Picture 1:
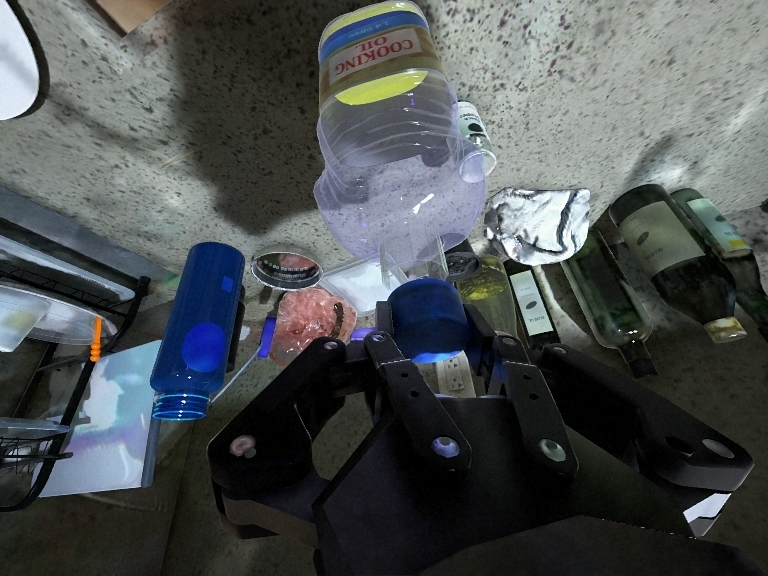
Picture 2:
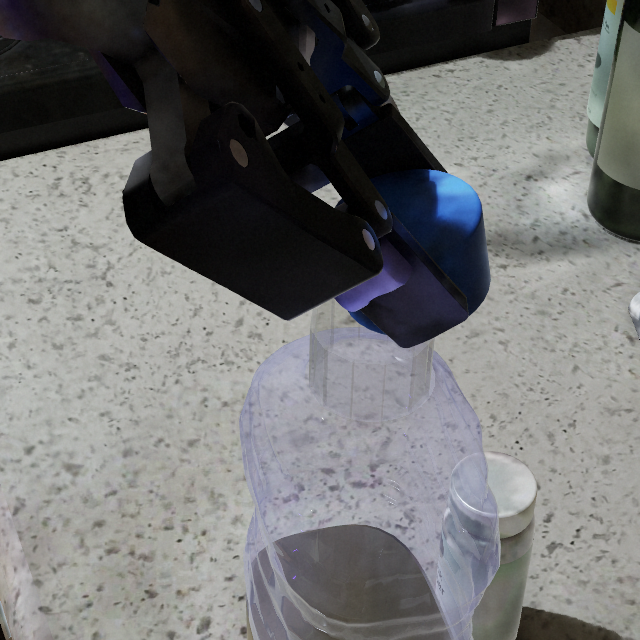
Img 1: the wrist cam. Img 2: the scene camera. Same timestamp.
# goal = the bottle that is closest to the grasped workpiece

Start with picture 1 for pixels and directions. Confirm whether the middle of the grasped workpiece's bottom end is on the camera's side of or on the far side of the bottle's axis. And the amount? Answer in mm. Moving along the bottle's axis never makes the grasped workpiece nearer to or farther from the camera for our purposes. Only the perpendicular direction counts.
Far side, 12.7 mm
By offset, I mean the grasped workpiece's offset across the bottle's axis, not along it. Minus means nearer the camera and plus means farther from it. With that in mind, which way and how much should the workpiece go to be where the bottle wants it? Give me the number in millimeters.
-12.7 mm
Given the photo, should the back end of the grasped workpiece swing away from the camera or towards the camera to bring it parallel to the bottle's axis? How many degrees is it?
Away, 12°
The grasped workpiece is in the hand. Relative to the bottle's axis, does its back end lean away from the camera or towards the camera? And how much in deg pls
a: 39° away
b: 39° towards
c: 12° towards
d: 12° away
c
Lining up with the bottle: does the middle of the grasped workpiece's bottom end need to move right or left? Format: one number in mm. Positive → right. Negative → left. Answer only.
-2.0
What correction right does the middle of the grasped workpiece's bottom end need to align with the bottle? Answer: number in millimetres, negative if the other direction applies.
-2.0
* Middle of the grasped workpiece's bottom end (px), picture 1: (422, 302)
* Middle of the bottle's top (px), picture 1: (414, 278)
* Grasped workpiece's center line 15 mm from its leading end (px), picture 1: (426, 324)
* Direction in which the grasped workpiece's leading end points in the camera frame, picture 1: [-0.05, -0.74, 0.67]
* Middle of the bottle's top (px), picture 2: (373, 322)
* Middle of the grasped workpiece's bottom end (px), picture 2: (416, 288)
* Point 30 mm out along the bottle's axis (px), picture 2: (378, 237)
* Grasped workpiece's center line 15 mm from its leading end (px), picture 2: (409, 247)
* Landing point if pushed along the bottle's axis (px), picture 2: (414, 312)
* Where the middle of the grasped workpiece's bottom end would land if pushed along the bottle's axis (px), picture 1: (420, 289)
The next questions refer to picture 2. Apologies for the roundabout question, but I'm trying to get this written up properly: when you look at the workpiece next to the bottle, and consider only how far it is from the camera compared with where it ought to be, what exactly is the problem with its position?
It's too far from the camera
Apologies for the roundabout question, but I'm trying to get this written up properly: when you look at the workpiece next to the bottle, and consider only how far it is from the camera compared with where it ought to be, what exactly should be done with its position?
Move it closer to the camera
